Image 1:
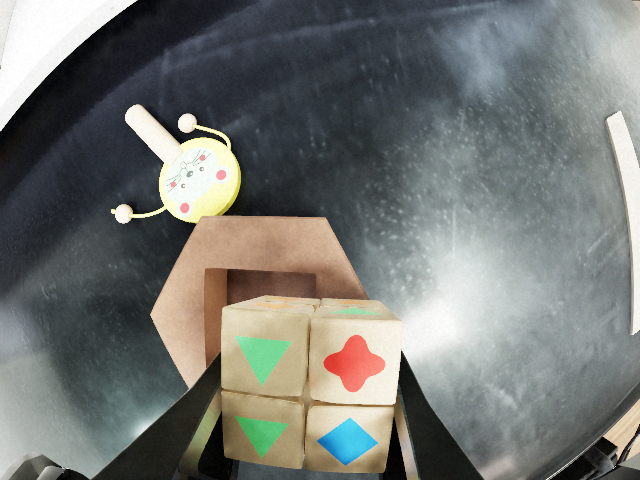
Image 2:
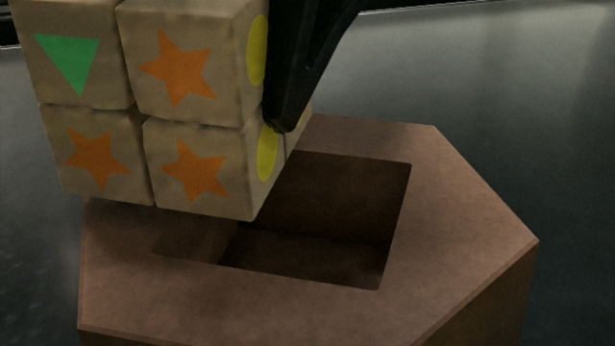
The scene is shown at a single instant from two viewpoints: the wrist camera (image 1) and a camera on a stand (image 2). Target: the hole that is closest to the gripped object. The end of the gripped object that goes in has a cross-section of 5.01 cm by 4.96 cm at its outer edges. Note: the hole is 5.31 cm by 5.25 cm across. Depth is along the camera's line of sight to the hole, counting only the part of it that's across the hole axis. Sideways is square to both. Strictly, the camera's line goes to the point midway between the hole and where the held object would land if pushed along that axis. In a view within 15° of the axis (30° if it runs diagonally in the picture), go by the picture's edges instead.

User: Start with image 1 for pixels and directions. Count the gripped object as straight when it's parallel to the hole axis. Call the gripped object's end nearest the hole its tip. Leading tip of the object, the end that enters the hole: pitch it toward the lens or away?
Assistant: Toward the lens
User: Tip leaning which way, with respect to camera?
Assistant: Away from the camera.
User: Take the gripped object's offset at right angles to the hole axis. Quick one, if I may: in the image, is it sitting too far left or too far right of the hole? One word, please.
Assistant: right
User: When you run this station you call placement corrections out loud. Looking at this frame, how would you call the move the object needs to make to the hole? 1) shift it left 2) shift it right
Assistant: 1
